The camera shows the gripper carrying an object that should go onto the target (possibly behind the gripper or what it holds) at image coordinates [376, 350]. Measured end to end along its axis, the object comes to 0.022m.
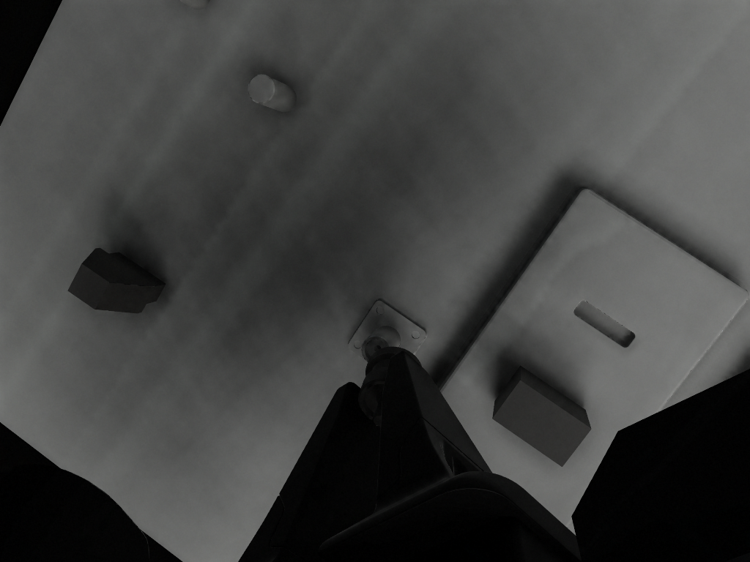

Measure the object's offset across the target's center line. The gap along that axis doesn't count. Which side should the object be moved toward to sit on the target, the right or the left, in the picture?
left

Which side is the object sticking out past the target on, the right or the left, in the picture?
right

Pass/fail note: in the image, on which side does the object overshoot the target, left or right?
Right

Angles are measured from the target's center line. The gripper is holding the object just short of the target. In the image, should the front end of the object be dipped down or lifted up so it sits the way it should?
down

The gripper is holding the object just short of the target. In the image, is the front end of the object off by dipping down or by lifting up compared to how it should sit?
up

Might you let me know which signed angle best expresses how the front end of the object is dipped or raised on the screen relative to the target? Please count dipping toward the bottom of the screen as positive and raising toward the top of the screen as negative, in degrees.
-19°

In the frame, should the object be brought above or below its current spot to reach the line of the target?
Above

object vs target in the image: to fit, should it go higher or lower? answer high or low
high
